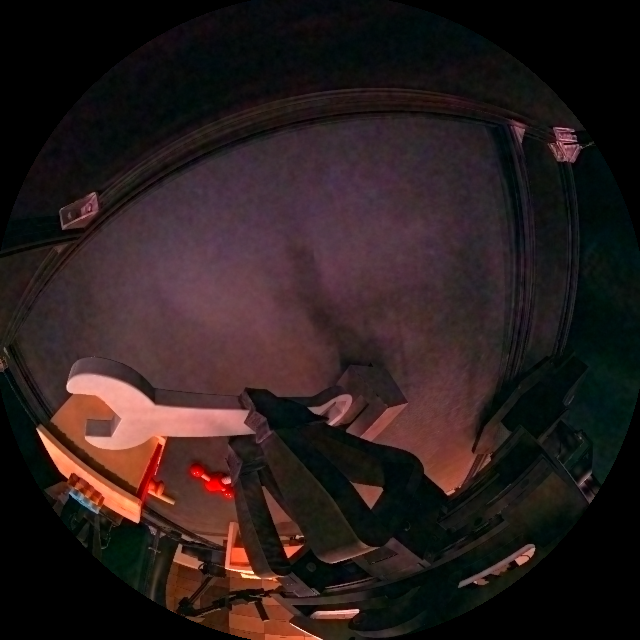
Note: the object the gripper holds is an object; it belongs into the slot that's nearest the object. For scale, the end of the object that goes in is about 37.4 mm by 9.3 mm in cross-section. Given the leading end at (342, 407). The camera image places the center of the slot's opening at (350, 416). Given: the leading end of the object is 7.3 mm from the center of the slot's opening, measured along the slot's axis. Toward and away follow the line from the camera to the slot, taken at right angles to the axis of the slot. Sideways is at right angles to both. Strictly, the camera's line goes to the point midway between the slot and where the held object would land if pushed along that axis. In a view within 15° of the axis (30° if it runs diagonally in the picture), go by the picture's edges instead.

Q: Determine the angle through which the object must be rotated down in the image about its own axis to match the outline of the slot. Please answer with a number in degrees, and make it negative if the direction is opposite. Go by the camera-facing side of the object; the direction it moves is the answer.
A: 4
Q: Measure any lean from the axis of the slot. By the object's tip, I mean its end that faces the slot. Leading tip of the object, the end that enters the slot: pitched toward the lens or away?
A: Away
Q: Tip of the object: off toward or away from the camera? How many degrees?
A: Away, 3°
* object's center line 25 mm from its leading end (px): (321, 410)
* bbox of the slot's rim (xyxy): [332, 394, 369, 436]
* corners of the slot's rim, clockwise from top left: (360, 394), (369, 404), (339, 436), (332, 426)
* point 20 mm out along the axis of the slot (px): (333, 419)
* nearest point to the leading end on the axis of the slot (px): (344, 417)
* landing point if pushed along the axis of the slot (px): (348, 407)
